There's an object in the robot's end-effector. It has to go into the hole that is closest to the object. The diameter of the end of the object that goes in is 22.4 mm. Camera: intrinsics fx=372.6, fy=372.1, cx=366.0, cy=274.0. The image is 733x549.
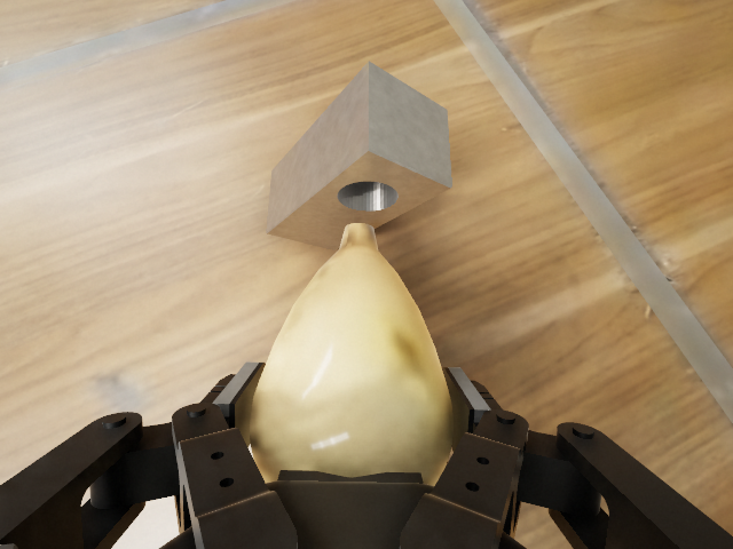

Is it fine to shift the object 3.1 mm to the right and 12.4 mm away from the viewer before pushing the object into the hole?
No. That move goes the wrong way. Shift the object 3.1 mm to the right and 12.4 mm toward the viewer. Then push it straight in.

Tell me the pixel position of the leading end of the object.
(359, 226)

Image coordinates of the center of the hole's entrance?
(367, 197)

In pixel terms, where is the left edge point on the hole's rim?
(337, 196)

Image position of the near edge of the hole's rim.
(368, 181)

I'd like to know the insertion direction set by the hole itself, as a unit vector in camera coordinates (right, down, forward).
[0.01, -0.96, 0.29]

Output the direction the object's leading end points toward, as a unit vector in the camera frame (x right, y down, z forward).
[0.03, -0.96, 0.29]

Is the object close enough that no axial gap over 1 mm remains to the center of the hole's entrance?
no

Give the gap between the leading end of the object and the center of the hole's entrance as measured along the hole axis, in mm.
6.8 mm

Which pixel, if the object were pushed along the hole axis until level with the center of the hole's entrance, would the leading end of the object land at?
(359, 211)

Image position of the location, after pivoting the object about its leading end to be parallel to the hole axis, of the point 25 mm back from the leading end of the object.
(358, 285)
